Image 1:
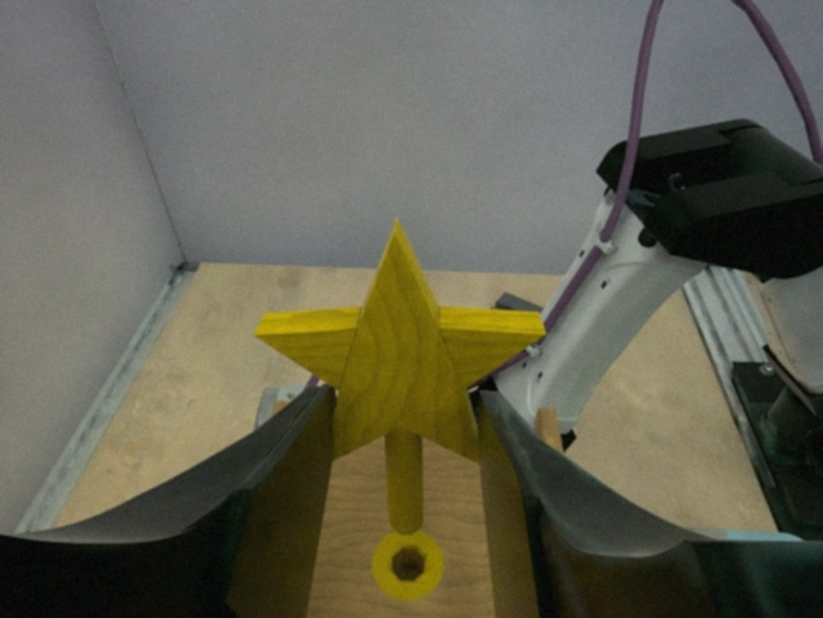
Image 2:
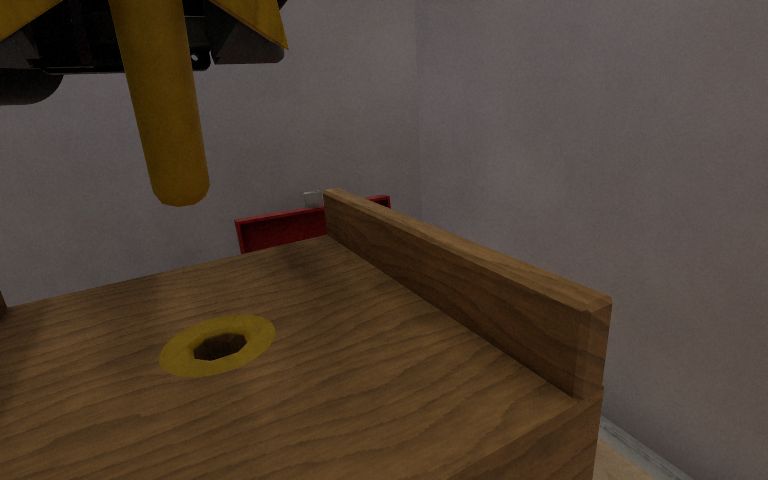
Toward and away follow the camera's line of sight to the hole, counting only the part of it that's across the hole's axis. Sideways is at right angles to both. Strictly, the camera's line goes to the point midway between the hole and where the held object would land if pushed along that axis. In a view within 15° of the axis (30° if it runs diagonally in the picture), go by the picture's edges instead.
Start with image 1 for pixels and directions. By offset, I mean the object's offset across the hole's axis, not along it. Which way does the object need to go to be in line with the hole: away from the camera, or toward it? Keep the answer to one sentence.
It needs to go away from the camera.

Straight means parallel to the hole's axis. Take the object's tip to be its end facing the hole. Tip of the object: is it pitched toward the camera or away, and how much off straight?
Toward, 15°

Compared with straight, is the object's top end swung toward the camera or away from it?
The top end is swung away from the camera.
